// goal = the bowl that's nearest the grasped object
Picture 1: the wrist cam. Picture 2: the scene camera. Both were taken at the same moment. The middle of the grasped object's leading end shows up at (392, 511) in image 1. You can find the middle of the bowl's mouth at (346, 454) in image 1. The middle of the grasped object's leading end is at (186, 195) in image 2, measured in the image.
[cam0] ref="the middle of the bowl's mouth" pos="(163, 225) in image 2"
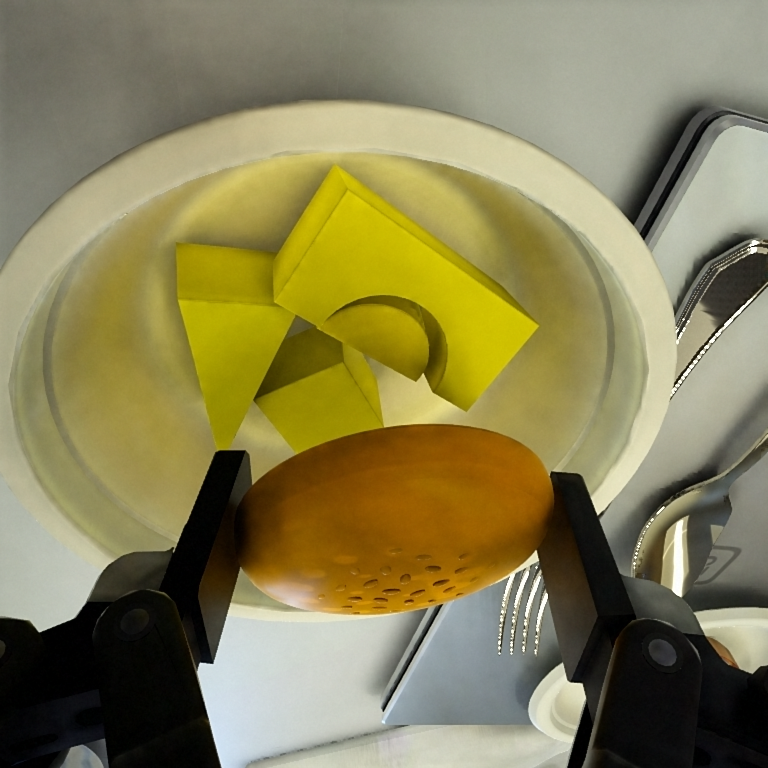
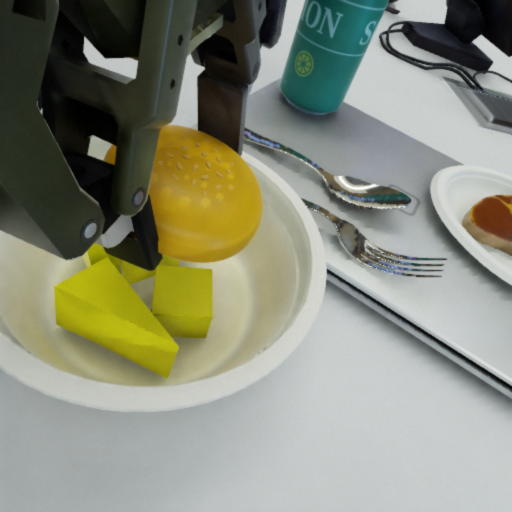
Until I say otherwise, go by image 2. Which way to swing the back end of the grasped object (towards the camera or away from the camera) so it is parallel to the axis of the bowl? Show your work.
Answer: Leading end at (186, 195)
10 mm back along its center line: (193, 179)
If it were straight, that would be at (188, 177)
The difference has a component of 0.7 px towards the camera
At about 1.58 px/mm, that's 0.7 / 1.58 = 0.4 mm
Its back end leans asin(0.4 / 10) = 2° that way, so its leading end points away from the camera
Answer: away

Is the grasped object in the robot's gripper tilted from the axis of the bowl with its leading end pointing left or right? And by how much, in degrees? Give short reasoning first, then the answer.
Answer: Leading end at (186, 195)
10 mm back along its center line: (193, 179)
If it were straight, that would be at (188, 177)
The difference has a component of 4.8 px right
At about 2.48 px/mm, that's 4.8 / 2.48 = 1.9 mm
Its back end leans asin(1.9 / 10) = 11° that way, so its leading end points left
Answer: left, 11°

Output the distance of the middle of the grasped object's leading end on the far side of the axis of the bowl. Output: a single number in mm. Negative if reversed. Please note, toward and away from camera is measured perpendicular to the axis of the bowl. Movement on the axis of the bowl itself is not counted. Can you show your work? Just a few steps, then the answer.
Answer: Image 2: leading end at (186, 195), bowl at (163, 225)
Image 1: leading end at (392, 511), bowl at (346, 454)
Let g be the gap along the axis, d the offset away from image 2's camera, and s the offset to the right in image 2
s ≈ 8.6 mm
In image 2 it looks 13.7 mm out along the axis: 0.68 g + 0.73 d - 0.03 s = 13.7
In image 1 it looks 13.6 mm out along the axis: 0.73 g - 0.26 d + 0.64 s = 13.6
Solving: g = 13.4 mm, d = 6.6 mm
Answer: 6.6

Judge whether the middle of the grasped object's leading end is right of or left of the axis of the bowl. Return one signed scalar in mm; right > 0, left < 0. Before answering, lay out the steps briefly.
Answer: Leading end at (186, 195), bowl at (163, 225)
Gap along the axis ≈ 13.5 mm
Pushed straight in, it lands at (183, 217)
Its miss has a component of 19.6 px right
Scale that way ≈ 2.27 px/mm
Offset = 19.6 / 2.27 = 8.6 mm
Answer: 8.6
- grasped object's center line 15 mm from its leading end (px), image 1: (402, 575)
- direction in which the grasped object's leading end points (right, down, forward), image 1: [-0.13, -0.77, 0.62]
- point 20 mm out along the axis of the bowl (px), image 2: (165, 191)
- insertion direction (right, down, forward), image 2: [-0.24, 0.61, 0.75]
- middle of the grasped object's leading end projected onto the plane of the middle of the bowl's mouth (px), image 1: (385, 466)

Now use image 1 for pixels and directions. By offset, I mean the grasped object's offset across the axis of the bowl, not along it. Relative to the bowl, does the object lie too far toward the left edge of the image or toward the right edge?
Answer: It lies too far toward the right edge.
